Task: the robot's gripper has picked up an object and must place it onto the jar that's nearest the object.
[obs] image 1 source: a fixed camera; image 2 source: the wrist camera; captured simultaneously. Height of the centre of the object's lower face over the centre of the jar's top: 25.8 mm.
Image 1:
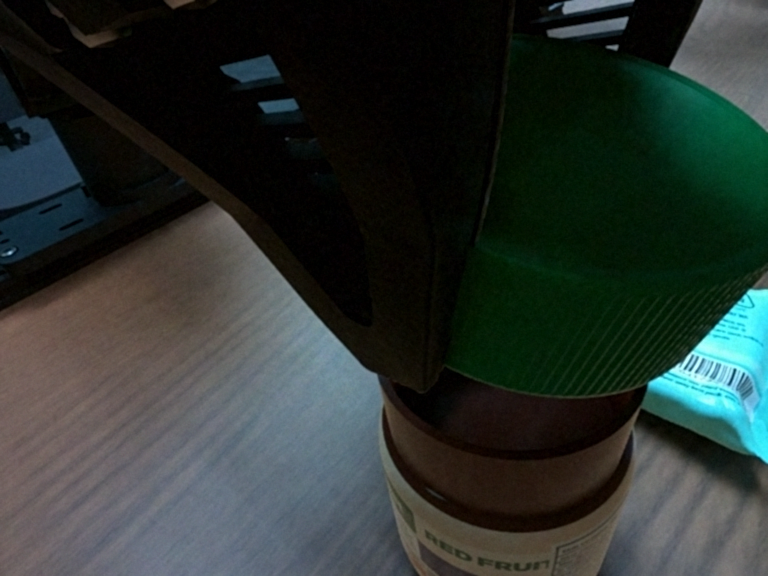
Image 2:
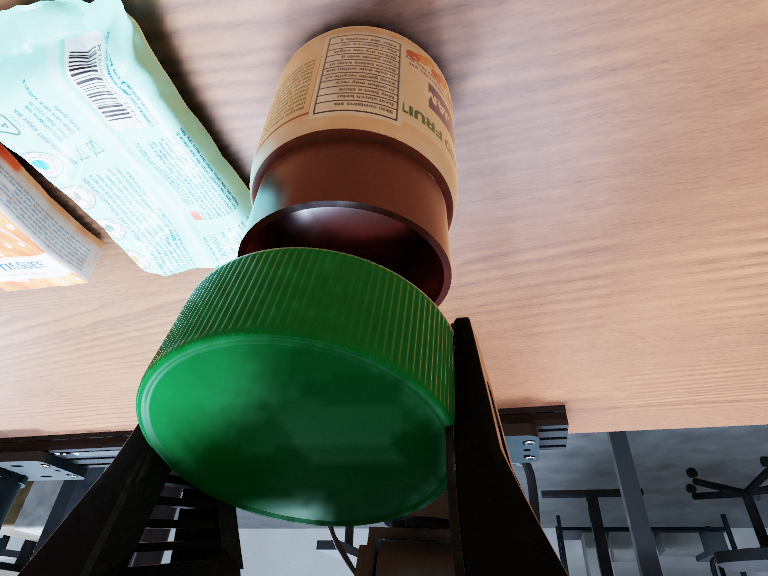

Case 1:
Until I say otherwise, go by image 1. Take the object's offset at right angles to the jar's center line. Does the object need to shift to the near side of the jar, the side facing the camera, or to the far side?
near
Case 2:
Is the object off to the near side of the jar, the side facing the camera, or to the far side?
far
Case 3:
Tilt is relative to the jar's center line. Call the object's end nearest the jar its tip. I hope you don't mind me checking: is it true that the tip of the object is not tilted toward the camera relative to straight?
Yes
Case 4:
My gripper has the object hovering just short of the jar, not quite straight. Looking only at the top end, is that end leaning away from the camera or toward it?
Toward the camera.
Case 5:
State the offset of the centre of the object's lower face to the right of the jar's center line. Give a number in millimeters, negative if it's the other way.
2.5
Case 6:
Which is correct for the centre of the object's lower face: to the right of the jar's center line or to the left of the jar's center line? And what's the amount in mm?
2.5 mm right
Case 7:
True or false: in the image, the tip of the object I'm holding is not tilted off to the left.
False
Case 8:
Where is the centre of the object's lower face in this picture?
(520, 238)
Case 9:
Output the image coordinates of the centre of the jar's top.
(503, 340)
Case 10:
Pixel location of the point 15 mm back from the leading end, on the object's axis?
(546, 173)
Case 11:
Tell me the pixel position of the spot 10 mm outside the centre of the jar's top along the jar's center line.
(504, 307)
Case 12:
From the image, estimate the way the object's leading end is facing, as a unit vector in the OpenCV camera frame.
[-0.06, 0.65, 0.76]
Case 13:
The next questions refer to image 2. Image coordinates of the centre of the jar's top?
(345, 279)
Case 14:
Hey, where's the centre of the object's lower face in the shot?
(320, 361)
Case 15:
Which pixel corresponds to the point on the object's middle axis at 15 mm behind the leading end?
(307, 412)
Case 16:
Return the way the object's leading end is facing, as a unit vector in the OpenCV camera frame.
[0.09, -0.62, 0.78]
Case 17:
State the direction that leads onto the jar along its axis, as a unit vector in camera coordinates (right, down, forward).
[0.05, -0.80, 0.59]
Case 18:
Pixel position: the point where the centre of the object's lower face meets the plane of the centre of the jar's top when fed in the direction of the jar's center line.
(332, 278)
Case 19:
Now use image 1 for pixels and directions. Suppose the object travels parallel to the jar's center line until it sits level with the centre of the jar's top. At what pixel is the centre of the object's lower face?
(514, 333)
